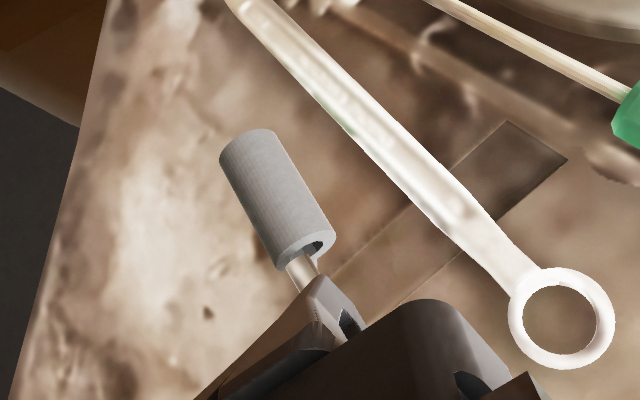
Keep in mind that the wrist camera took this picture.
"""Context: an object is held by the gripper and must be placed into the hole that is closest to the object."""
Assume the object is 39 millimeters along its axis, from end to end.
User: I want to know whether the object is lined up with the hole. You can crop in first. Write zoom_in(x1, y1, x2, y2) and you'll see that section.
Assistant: zoom_in(220, 220, 340, 340)
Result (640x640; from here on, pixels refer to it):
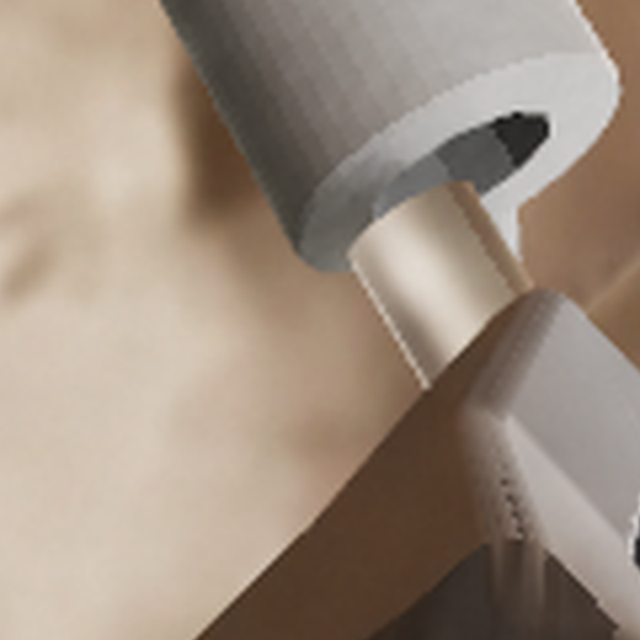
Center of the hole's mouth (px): (462, 171)
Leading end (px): (409, 221)
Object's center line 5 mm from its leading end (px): (455, 297)
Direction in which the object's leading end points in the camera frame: [-0.51, -0.79, 0.34]
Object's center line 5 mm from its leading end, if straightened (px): (452, 297)
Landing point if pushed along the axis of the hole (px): (386, 180)
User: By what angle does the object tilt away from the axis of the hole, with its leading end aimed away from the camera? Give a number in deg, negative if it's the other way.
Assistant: -4
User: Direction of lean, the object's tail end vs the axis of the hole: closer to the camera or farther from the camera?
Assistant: Farther
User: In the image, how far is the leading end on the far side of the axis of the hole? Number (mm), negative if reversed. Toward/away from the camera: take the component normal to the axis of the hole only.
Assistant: -4.8
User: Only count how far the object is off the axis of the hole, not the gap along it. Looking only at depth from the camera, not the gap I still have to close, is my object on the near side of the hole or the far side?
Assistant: It's on the near side.
